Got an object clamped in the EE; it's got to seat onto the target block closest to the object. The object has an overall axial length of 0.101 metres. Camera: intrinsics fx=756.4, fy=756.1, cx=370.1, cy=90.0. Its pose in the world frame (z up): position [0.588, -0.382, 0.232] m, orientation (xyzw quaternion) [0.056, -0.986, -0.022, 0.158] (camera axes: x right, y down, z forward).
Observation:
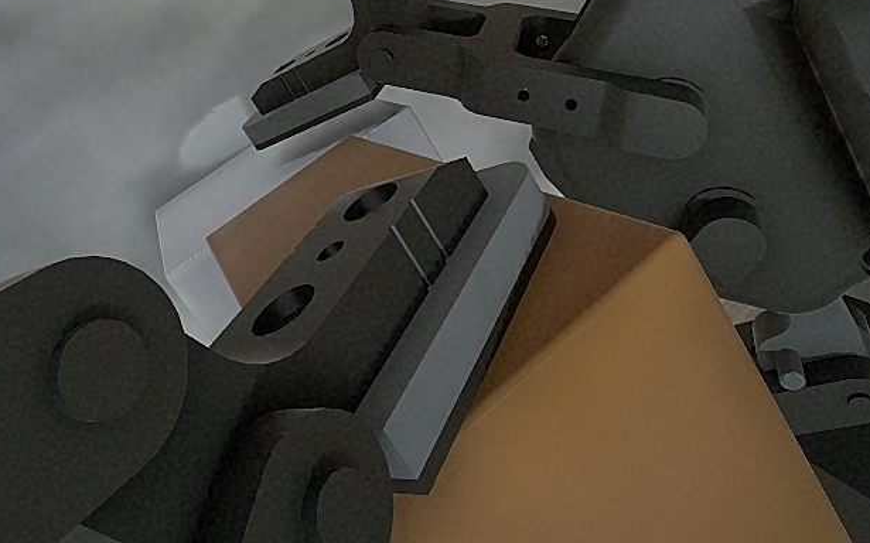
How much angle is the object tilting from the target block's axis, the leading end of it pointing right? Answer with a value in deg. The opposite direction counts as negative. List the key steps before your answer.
Leading end at (347, 284)
50 mm back along its center line: (442, 374)
If it were straight, that would be at (437, 383)
The difference has a component of 4.3 px right
At about 6.07 px/mm, that's 4.3 / 6.07 = 0.7 mm
Its tail end leans asin(0.7 / 50) = 1° that way, so its leading end points left
Answer: -1
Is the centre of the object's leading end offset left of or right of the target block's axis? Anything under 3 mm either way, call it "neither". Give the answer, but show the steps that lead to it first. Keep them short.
Leading end at (347, 284), target block at (366, 299)
Gap along the axis ≈ 7.5 mm
Pushed straight on, it lands at (337, 274)
Its miss has a component of 29.4 px left
Scale that way ≈ 4.24 px/mm
Offset = 29.4 / 4.24 = 6.9 mm
Answer: Left
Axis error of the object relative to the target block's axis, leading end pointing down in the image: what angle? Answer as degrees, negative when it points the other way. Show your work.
Leading end at (347, 284)
50 mm back along its center line: (442, 374)
If it were straight, that would be at (437, 383)
The difference has a component of 8.9 px up in the image
At about 6.33 px/mm, that's 8.9 / 6.33 = 1.4 mm
Its tail end leans asin(1.4 / 50) = 2° that way, so its leading end points down in the image
Answer: 2
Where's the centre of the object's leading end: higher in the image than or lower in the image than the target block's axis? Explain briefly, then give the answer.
Leading end at (347, 284), target block at (366, 299)
Gap along the axis ≈ 7.5 mm
Pushed straight on, it lands at (337, 274)
Its miss has a component of 28.4 px up in the image
Scale that way ≈ 4.31 px/mm
Offset = 28.4 / 4.31 = 6.6 mm
Answer: Higher
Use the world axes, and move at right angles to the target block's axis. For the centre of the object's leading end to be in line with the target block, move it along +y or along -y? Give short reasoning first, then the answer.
Move right ≈ 6.9 mm, along [-0.99, -0.12, 0.00]
Move down in the image ≈ 6.6 mm, along [-0.12, 0.99, 0.00]
y: 6.9 × -0.12 + 6.6 × 0.99 = 5.7 mm
Answer: +y
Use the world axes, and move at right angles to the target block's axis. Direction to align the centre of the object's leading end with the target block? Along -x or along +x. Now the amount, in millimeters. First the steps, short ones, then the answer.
Move right ≈ 6.9 mm, along [-0.99, -0.12, 0.00]
Move down in the image ≈ 6.6 mm, along [-0.12, 0.99, 0.00]
x: 6.9 × -0.99 + 6.6 × -0.12 = -7.6 mm
Answer: 7.6 mm -x
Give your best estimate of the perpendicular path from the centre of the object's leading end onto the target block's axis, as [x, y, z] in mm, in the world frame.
[-7.7, 5.7, 0.0]
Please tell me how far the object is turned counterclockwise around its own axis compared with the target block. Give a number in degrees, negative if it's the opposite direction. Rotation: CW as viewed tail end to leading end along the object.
0
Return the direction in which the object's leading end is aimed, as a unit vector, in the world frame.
[0.01, 0.03, -1.00]
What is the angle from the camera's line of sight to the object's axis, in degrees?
23
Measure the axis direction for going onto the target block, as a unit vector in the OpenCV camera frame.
[-0.31, -0.06, 0.95]
